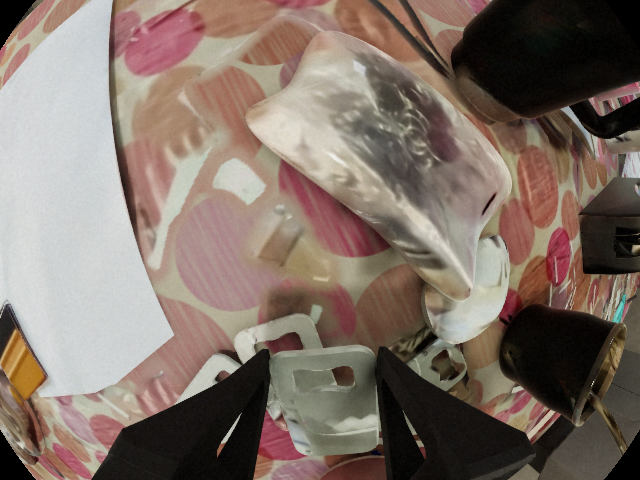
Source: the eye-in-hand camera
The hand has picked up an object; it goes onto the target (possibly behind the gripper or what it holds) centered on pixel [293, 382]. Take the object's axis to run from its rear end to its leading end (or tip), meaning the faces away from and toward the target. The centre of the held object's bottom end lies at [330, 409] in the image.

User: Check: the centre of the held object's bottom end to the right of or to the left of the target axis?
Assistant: Right
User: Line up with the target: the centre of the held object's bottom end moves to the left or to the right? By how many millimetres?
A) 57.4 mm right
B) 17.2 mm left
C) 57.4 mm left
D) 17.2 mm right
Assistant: B
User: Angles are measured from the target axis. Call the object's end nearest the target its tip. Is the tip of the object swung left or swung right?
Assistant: It's swung right.
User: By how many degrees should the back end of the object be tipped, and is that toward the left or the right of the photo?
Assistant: 12°, toward the right.
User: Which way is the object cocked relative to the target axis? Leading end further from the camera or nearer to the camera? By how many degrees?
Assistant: 7° nearer
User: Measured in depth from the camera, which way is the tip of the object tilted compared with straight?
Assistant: Toward the camera
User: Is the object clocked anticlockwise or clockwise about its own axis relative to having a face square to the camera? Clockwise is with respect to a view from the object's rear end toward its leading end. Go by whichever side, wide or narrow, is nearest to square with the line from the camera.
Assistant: Anticlockwise
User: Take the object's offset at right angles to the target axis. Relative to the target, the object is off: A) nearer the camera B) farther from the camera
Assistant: B
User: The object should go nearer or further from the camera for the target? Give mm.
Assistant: Nearer, 2.3 mm.
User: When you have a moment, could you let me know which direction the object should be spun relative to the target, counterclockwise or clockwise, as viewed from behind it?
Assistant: Counterclockwise
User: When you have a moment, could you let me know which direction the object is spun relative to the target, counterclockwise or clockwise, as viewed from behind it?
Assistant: Clockwise
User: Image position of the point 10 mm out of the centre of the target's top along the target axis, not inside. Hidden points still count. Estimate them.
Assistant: [294, 391]
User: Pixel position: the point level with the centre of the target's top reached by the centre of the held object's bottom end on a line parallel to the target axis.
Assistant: [321, 380]
